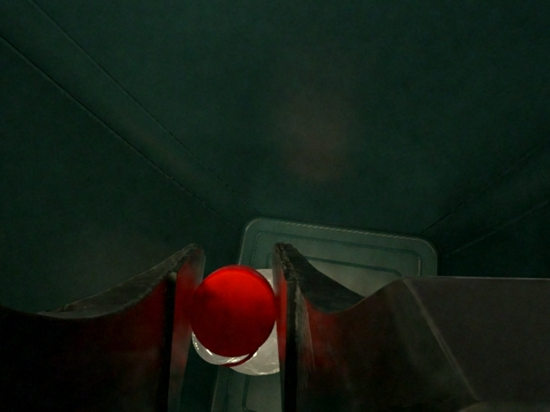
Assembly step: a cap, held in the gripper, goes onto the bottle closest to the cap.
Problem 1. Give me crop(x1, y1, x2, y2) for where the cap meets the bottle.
crop(140, 210, 330, 400)
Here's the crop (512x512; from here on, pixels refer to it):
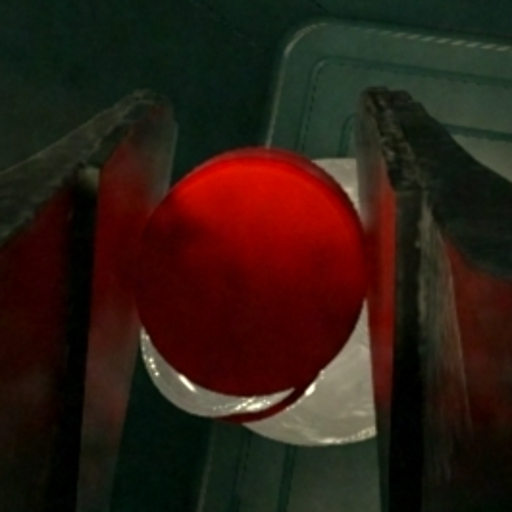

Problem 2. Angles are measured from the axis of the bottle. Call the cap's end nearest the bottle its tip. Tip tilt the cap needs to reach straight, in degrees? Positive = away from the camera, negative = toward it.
-12°

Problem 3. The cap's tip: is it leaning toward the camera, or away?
away

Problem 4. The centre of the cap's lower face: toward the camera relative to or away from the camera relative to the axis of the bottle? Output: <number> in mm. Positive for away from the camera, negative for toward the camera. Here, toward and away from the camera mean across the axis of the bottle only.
-13.7

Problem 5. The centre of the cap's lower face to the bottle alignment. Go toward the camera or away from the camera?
Away

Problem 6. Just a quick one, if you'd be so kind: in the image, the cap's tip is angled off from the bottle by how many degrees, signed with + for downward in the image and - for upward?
-12°

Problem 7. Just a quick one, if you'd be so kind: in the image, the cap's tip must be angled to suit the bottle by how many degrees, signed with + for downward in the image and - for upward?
+12°

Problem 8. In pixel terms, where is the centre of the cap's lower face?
(259, 257)

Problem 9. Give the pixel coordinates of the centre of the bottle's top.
(212, 331)

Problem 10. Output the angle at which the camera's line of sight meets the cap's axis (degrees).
12°

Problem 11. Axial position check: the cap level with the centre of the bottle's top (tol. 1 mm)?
No

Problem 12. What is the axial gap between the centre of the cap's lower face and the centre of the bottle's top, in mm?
12.1 mm

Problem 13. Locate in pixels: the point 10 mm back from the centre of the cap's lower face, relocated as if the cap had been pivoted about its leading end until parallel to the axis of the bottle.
(235, 259)

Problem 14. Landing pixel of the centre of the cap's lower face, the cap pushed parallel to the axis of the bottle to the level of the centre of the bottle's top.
(284, 254)

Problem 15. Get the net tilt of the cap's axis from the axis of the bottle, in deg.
17°
